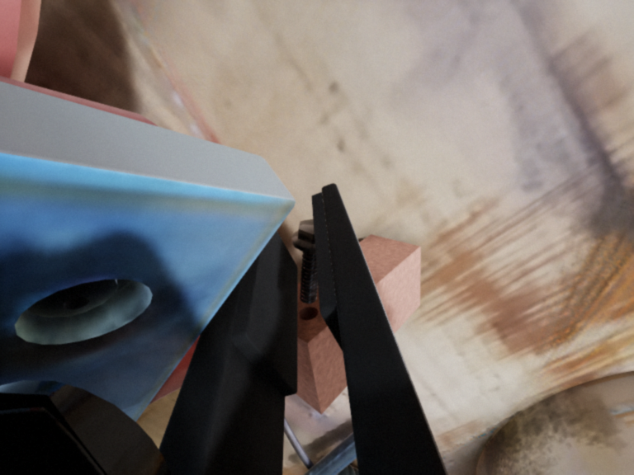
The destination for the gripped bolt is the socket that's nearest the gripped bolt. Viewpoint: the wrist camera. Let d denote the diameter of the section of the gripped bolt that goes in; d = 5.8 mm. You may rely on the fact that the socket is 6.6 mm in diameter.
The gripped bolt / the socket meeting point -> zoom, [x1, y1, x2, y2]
[230, 220, 370, 360]
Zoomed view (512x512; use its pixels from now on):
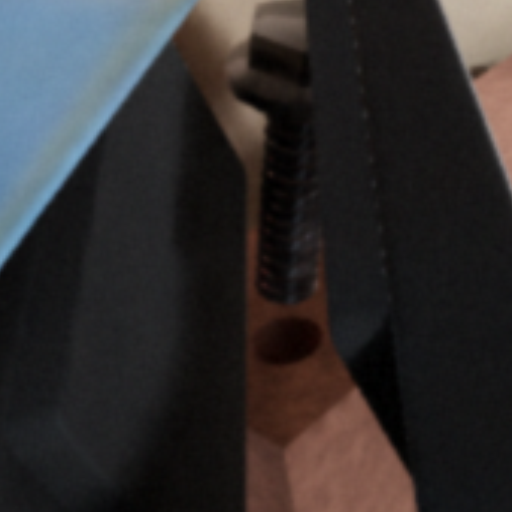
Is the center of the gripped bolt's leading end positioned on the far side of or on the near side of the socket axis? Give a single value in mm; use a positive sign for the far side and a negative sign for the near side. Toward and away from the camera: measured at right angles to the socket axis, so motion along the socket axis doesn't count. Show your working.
Leading end at x=285, y=289, socket at x=286, y=340
Gap along the axis ≈ 2.3 mm
Pushed straight in, it lands at x=288, y=309
Its miss has a component of 29.3 px to the far side
Scale that way ≈ 6.93 px/mm
Offset = 29.3 / 6.93 = 4.2 mm
So: 4.2
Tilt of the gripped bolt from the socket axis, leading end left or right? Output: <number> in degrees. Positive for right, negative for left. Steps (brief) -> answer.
Leading end at x=285, y=289
20 mm back along its center line: x=300, y=103
If it were straight, that would be at x=250, y=96
The difference has a component of 47.4 px right
At about 12.08 px/mm, that's 47.4 / 12.08 = 3.9 mm
Its back end leans asin(3.9 / 20) = 11° that way, so its leading end points left
So: -11
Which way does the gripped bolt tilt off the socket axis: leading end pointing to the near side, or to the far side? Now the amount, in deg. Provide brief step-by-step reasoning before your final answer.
If it were straight, the gripped bolt would be seen about 54° from end-on
It's seen about 49° from end-on
Its back end leans 54 - 49 = 5° to the near side, so its leading end points to the far side
So: Far side, 5 degrees
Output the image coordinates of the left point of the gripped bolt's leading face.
x=253, y=291
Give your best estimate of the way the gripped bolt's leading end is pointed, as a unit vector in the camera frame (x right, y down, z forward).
[-0.08, 0.87, 0.49]
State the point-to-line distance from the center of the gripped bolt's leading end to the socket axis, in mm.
4.3 mm
